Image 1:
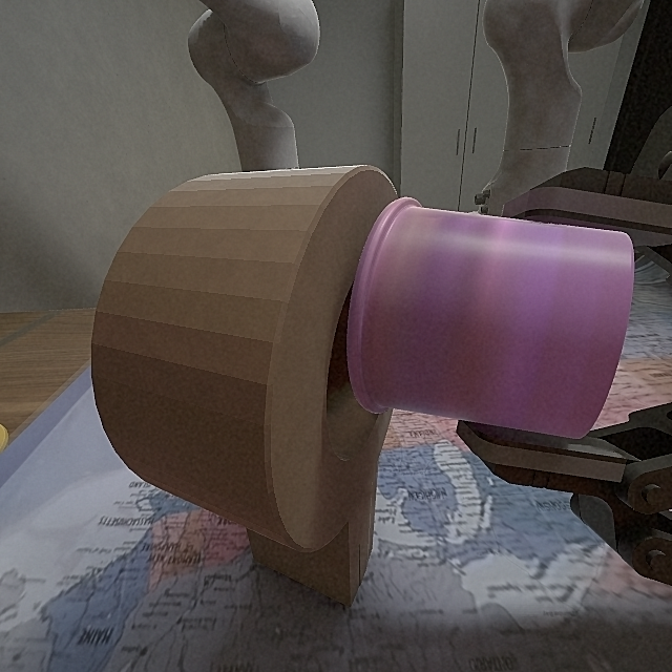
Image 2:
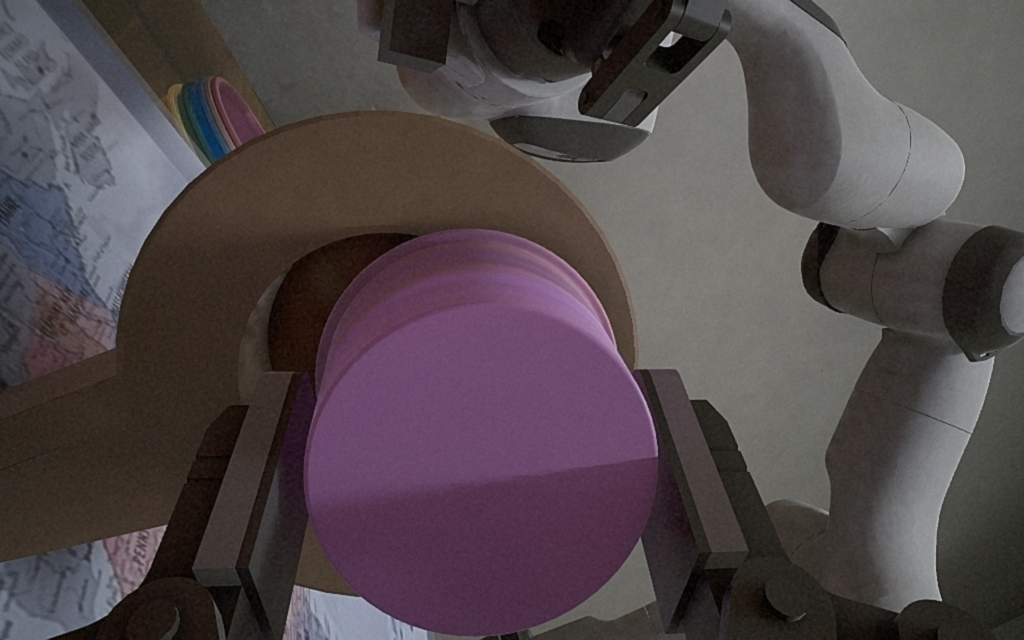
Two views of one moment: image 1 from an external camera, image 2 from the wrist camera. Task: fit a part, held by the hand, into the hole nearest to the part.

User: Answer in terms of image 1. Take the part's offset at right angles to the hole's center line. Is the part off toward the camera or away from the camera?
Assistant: toward the camera
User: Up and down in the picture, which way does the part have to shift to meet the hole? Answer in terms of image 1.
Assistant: Down
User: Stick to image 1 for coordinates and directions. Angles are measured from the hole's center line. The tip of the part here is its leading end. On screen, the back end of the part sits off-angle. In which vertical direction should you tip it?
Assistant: Up
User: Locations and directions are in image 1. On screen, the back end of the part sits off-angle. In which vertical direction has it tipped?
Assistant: Down
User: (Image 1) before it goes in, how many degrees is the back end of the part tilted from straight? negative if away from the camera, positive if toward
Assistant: +4°
